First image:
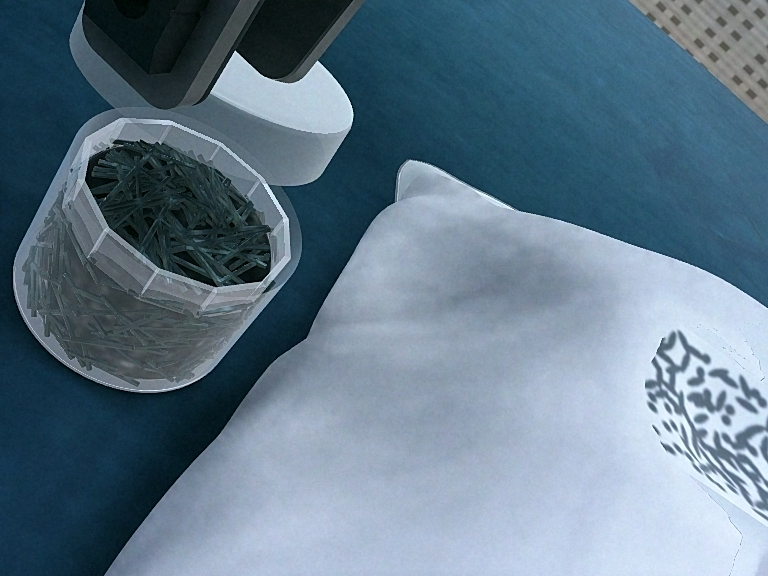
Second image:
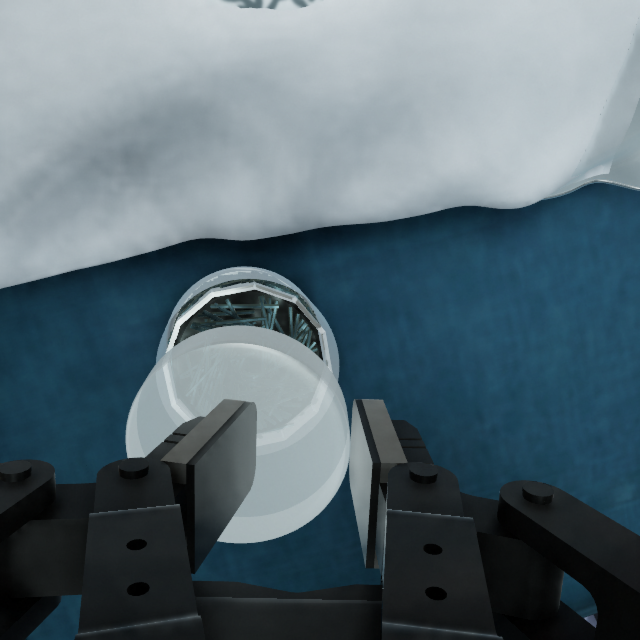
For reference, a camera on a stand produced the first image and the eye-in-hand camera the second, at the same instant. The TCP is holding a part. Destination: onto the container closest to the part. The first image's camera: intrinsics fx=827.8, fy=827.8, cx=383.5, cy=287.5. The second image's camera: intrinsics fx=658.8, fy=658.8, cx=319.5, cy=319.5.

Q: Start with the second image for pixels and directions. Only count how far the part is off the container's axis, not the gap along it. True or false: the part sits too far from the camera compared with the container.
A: True
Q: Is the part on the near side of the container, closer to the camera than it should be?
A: No
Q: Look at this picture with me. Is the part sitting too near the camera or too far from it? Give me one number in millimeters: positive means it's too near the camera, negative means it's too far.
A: -10 mm
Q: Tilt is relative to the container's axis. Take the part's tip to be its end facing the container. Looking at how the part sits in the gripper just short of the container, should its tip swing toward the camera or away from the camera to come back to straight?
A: Its tip should swing 6° away from the camera.
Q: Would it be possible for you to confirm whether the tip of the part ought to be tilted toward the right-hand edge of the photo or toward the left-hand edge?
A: It ought to be tilted toward the left-hand edge.
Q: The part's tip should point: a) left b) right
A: a
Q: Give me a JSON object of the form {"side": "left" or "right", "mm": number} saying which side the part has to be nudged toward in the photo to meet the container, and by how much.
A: {"side": "right", "mm": 4}
